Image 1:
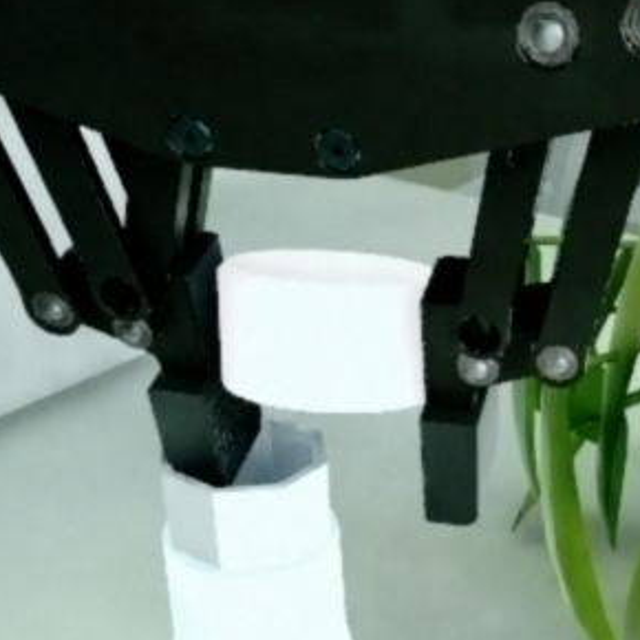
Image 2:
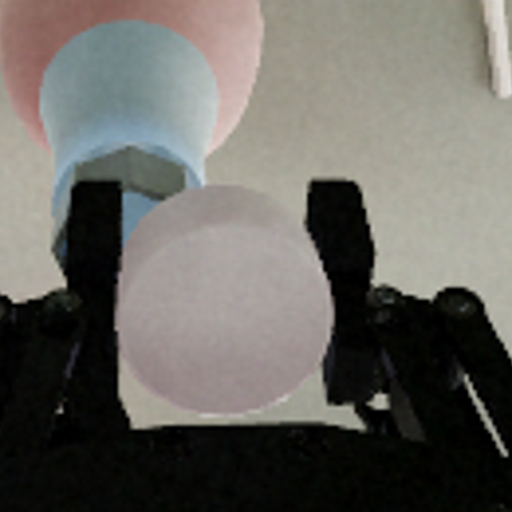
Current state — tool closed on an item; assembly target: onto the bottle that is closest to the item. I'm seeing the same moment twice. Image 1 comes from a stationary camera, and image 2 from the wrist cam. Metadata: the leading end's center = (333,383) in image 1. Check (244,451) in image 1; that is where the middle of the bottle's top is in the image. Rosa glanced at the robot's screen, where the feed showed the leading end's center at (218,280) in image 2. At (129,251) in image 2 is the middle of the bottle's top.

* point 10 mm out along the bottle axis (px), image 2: (129,286)

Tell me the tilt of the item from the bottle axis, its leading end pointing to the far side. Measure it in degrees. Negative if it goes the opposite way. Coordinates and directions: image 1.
-10.5

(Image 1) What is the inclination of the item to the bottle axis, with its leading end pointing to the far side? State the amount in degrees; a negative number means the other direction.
-10.5
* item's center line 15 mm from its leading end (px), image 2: (225,321)
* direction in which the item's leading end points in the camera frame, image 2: [-0.04, -0.18, 0.98]

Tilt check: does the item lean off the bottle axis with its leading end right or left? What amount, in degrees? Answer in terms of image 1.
left, 2.7°
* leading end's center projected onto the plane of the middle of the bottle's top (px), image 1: (336,455)
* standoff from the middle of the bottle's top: 11.6 mm
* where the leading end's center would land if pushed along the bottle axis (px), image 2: (213,239)
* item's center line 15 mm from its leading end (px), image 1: (333,273)
